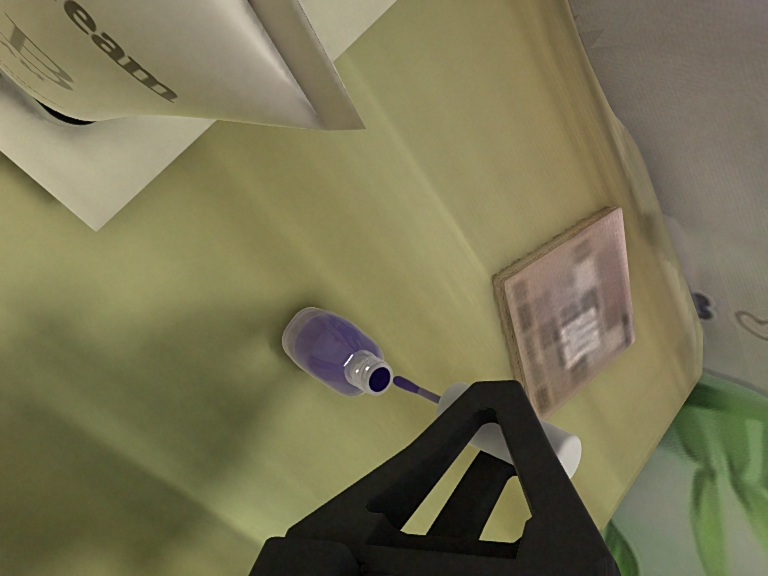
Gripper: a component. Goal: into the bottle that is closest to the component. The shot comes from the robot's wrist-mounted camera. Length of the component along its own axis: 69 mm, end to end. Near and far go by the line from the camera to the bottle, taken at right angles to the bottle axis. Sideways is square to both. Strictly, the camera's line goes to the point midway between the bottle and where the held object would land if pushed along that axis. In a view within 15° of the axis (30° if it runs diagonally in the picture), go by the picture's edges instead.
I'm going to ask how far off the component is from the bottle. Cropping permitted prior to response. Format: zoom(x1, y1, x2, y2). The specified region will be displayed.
zoom(360, 320, 480, 440)
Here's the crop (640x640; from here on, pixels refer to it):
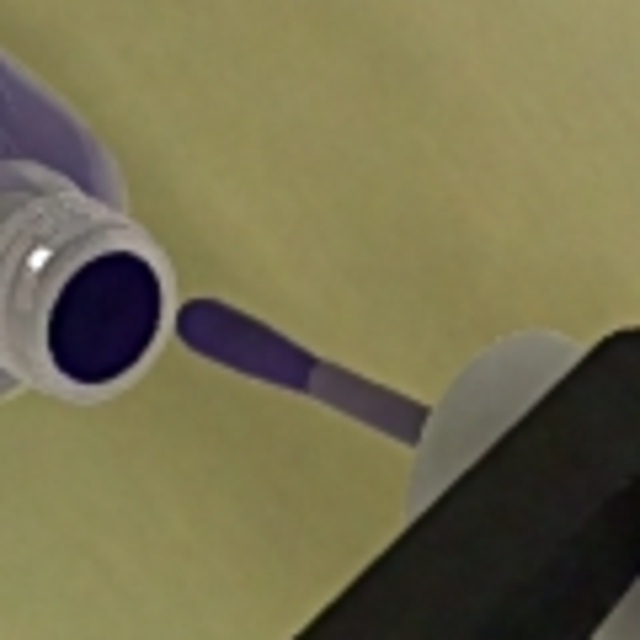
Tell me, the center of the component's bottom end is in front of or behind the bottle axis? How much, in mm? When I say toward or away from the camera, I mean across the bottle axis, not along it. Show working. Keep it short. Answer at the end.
Leading end at (190, 318), bottle at (106, 318)
Gap along the axis ≈ 0.3 mm
Pushed straight in, it lands at (187, 317)
Its miss has a component of 69.3 px away from the viewer
Scale that way ≈ 11.3 px/mm
Offset = 69.3 / 11.3 = 6.1 mm
So: 6.1 mm behind
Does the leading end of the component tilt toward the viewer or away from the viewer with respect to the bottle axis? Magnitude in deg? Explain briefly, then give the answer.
If it were straight, the component would be seen about 42° from end-on
It's seen about 48° from end-on
Its tail end leans 48 - 42 = 6° away from the viewer, so its leading end points toward the viewer
So: 6° toward
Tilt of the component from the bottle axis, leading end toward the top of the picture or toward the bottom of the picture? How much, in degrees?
4° down
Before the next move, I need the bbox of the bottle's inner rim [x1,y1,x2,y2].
[49, 254, 162, 383]
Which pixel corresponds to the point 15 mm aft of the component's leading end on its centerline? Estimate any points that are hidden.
(350, 393)
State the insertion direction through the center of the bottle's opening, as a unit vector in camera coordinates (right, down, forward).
[-0.57, -0.21, 0.80]
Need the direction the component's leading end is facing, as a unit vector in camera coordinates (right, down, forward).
[-0.66, -0.20, 0.72]
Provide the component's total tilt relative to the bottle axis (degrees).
7
